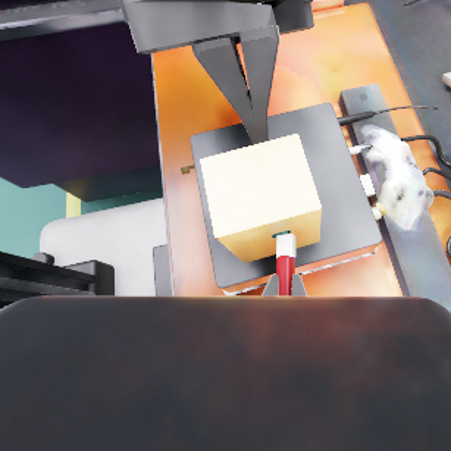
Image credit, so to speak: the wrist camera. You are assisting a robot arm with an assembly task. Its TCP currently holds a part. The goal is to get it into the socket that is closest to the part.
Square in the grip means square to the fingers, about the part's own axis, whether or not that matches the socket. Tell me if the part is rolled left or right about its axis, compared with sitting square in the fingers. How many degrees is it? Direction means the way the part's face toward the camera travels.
Hard to tell from this view: probably between 50° left and 10° left. A closer look or another angle would help.
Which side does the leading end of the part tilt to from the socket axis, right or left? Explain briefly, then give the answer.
Leading end at x=286, y=235
20 mm back along its center line: x=285, y=280
If it were straight, that would be at x=297, y=278
The difference has a component of 12.4 px left
At about 2.29 px/mm, that's 12.4 / 2.29 = 5.4 mm
Its back end leans asin(5.4 / 20) = 16° that way, so its leading end points right
Answer: Right
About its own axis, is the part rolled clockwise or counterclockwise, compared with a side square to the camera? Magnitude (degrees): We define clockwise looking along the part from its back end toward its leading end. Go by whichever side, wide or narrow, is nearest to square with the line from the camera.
Hard to tell from this view: probably between 1° counterclockwise and 40° counterclockwise. I'd look again from closer, or from another side.
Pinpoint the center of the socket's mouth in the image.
x=281, y=234
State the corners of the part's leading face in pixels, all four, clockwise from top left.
x=276, y=235, x=292, y=233, x=295, y=235, x=280, y=237
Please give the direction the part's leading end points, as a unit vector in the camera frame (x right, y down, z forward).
[0.00, -0.92, 0.39]
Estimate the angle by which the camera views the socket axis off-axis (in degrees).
76°
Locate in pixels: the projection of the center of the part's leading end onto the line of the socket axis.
x=283, y=240
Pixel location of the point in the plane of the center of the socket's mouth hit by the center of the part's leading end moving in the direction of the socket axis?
x=284, y=228
